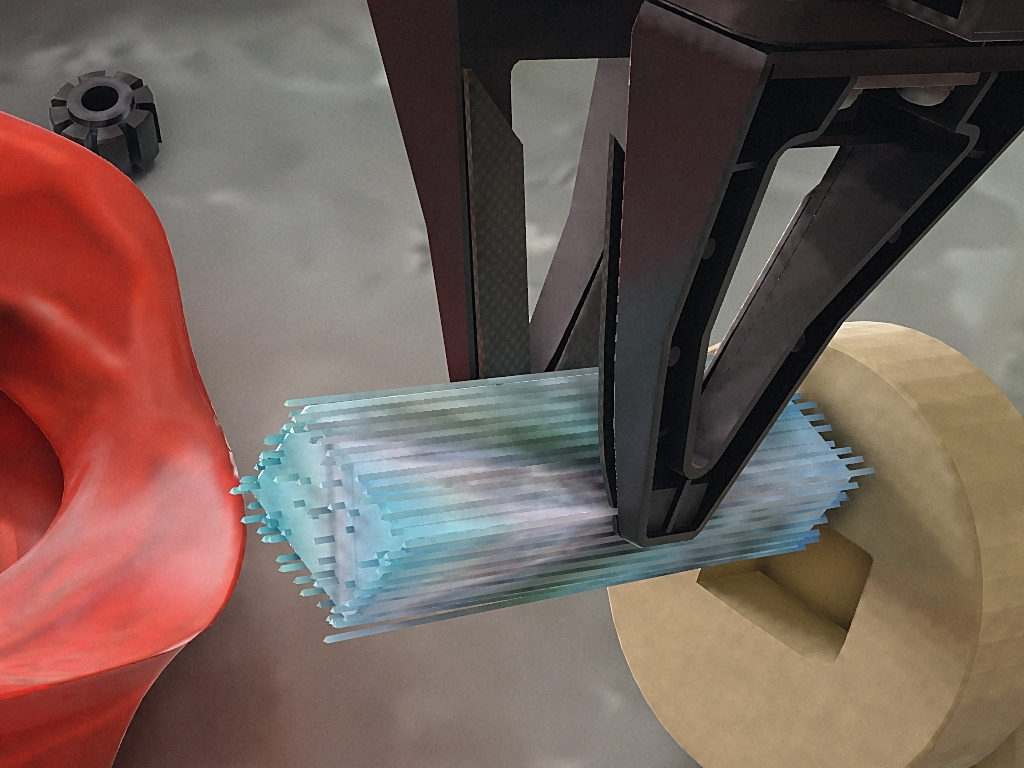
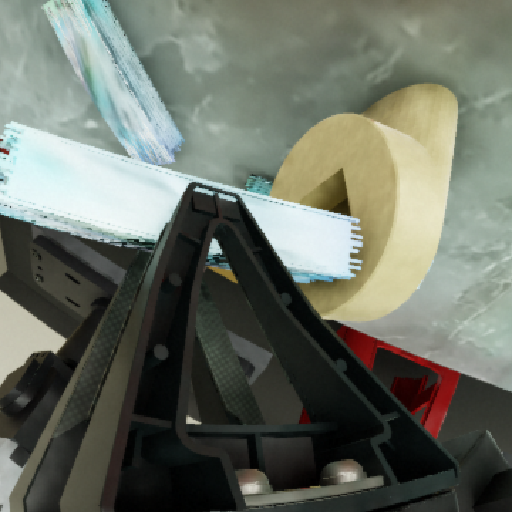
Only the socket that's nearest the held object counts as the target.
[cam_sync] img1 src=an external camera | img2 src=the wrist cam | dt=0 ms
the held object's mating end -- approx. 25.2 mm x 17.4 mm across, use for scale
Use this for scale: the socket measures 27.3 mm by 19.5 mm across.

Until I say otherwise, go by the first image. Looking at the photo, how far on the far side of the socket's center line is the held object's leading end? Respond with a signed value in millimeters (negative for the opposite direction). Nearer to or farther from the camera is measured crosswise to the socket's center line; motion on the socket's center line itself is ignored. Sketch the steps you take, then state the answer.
The first image: leading end at (792, 449), socket at (784, 570)
The second image: leading end at (333, 253), socket at (319, 212)
Let g be the gap along the axis, d the offset away from the first image's camera, and s the offset downward in the first image
s ≈ -16.7 mm
In the first image it looks -4.2 mm out along the axis: 0.63 g + 0.78 d + 0.02 s = -4.2
In the second image it looks -7.5 mm out along the axis: 0.79 g - 0.19 d + 0.58 s = -7.5
Solving: g = 1.3 mm, d = -6.0 mm
Answer: -6.0
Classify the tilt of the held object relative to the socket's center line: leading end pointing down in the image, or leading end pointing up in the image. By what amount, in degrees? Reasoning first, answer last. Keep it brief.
Leading end at (792, 449)
50 mm back along its center line: (562, 482)
If it were straight, that would be at (559, 484)
The difference has a component of 0.8 px up in the image
At about 7.54 px/mm, that's 0.8 / 7.54 = 0.1 mm
Its back end leans asin(0.1 / 50) = 0° that way
Answer: 0 degrees
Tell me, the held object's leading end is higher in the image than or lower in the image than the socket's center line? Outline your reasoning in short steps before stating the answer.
Leading end at (792, 449), socket at (784, 570)
Gap along the axis ≈ 1.3 mm
Pushed straight in, it lands at (798, 449)
Its miss has a component of 117.5 px up in the image
Scale that way ≈ 7.04 px/mm
Offset = 117.5 / 7.04 = 16.7 mm
Answer: Higher
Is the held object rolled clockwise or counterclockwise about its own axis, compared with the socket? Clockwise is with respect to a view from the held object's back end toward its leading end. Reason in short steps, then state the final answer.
Across its leading end, its midline runs from (740, 387) to (845, 513)
Matched to the socket, that would run from (728, 409) to (857, 491)
So it's rolled about 18° clockwise
Answer: Clockwise
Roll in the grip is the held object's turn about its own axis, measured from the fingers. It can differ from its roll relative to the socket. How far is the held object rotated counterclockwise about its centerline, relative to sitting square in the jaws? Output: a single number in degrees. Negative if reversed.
-23
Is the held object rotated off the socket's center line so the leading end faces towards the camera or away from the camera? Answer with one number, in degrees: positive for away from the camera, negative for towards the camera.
1
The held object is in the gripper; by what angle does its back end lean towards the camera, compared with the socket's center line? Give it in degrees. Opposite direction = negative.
1
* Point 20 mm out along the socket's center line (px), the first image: (694, 586)
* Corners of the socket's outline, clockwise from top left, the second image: (291, 205), (342, 166), (352, 220), (297, 255)
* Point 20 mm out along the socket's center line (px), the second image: (269, 199)
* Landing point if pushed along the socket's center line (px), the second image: (336, 254)
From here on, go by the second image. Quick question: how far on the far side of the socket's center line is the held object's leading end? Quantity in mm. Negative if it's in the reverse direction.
-13.5
